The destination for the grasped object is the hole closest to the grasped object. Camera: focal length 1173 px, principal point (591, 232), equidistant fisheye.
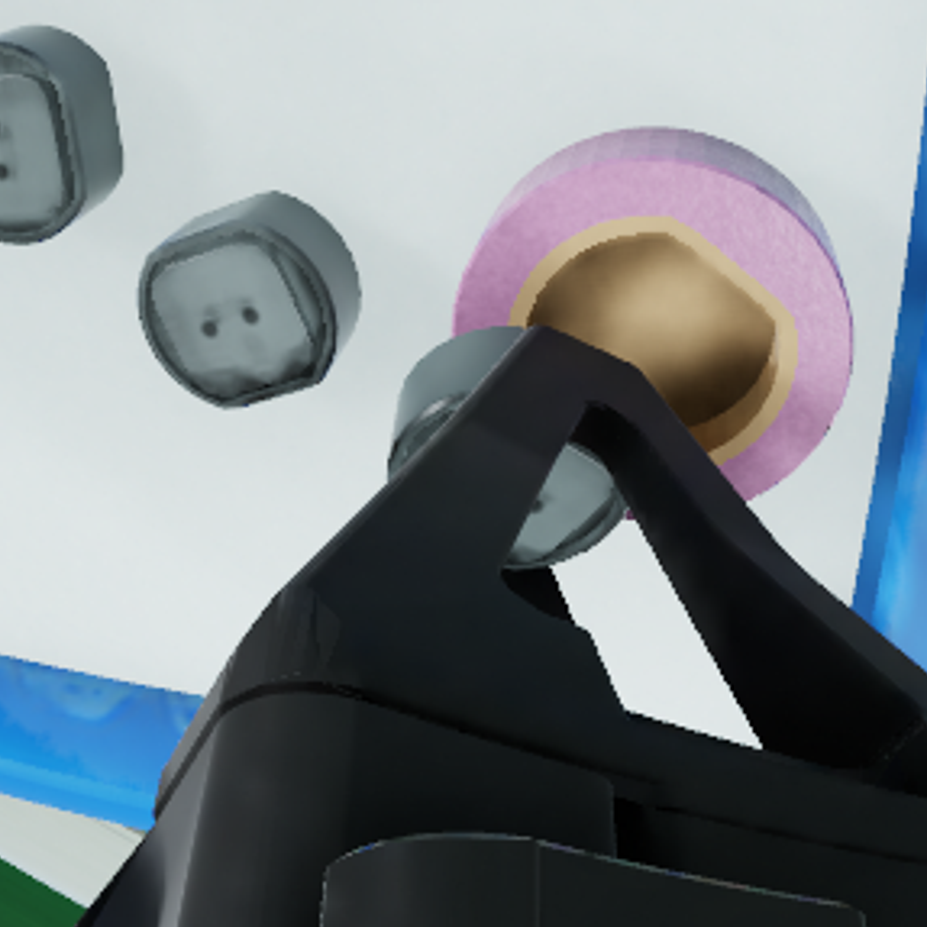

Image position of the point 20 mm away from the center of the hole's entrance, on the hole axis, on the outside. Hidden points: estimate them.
(642, 436)
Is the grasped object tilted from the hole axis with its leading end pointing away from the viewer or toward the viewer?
Toward
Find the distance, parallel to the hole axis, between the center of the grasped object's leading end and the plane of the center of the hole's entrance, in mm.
4.1 mm
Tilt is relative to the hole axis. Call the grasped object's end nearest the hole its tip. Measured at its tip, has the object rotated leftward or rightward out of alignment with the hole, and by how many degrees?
Leftward, 8.6°
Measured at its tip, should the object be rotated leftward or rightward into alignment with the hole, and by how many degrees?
Rightward, 8.6°
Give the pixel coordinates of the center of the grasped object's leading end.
(513, 415)
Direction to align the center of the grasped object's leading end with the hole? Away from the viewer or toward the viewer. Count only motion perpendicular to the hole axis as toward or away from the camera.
Toward
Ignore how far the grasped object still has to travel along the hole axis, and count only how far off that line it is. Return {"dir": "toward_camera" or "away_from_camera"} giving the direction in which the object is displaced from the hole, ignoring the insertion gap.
{"dir": "away_from_camera"}
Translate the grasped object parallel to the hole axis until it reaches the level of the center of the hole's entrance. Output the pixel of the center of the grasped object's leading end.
(517, 399)
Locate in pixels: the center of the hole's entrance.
(650, 354)
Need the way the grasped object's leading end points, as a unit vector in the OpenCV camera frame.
[-0.03, -0.50, 0.86]
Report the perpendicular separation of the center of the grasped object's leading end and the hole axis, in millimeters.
17.7
